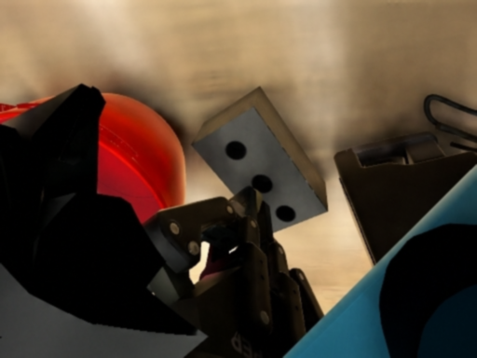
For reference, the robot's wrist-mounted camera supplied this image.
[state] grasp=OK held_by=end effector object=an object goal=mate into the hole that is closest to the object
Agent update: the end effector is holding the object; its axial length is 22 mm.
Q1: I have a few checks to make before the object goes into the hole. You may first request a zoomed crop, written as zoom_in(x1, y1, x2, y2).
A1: zoom_in(210, 140, 310, 240)
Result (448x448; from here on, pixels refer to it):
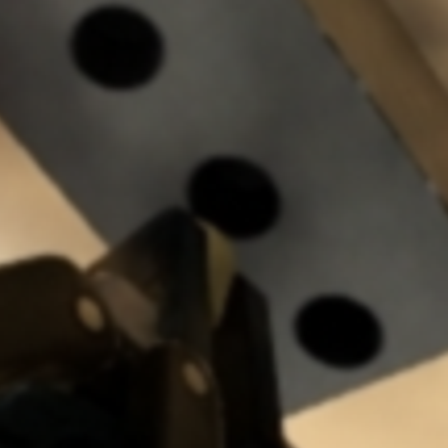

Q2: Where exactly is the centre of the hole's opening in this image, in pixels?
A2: [233, 198]

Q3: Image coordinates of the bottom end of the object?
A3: [196, 247]

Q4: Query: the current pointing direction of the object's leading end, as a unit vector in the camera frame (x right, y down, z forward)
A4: [0.27, -0.65, 0.71]

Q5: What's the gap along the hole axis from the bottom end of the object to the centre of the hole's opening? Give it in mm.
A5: 6.2 mm

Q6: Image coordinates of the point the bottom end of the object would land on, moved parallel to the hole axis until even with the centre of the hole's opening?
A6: [201, 222]

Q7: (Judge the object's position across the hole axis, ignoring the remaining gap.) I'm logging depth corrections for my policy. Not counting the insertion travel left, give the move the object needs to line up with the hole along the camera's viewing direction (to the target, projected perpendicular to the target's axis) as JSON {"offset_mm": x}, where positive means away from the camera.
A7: {"offset_mm": -5.7}

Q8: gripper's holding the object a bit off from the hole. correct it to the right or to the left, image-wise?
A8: to the right

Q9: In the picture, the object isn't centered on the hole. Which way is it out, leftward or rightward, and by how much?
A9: Leftward, 4.3 mm

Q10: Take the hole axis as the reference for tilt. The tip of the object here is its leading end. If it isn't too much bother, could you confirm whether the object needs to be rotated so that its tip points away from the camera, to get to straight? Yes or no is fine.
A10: Yes

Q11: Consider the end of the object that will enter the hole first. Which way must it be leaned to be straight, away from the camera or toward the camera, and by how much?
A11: Away from the camera, 7°

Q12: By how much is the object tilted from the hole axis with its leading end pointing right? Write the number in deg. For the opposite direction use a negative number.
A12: +6
